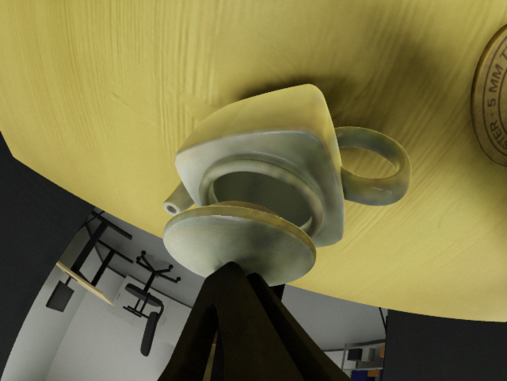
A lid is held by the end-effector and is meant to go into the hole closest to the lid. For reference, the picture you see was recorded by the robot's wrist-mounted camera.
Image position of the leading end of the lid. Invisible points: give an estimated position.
(242, 231)
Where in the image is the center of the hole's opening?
(256, 215)
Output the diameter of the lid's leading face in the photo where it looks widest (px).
95
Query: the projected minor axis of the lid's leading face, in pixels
52
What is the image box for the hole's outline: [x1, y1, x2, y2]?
[204, 172, 312, 246]
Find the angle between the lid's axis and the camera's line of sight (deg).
58
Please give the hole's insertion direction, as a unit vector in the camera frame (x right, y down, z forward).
[0.27, -0.69, 0.67]
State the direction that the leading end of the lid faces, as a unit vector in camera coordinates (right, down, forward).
[0.11, -0.73, 0.67]
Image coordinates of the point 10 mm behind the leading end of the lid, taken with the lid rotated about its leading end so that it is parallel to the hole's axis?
(233, 252)
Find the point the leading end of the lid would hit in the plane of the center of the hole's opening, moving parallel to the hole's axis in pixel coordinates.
(244, 223)
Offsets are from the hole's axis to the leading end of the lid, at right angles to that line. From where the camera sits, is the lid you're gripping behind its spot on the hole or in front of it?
Behind
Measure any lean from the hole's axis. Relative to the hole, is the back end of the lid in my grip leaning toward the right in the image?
Yes
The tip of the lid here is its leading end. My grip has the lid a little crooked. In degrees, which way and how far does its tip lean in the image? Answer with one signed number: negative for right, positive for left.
9°
